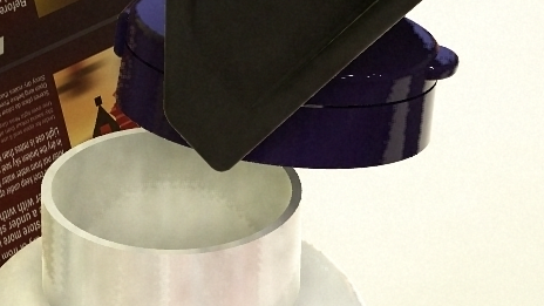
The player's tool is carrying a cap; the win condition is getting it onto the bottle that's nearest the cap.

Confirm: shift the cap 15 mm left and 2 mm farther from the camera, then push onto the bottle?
No. Tilt the cap's rear end 7° left and 11° closer to the camera, pivoting on its leading end. Then make that move, and guide it straight on.
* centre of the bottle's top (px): (171, 188)
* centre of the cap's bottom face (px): (273, 116)
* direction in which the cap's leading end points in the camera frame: [-0.13, 0.94, 0.32]
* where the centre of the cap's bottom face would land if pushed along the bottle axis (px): (271, 197)
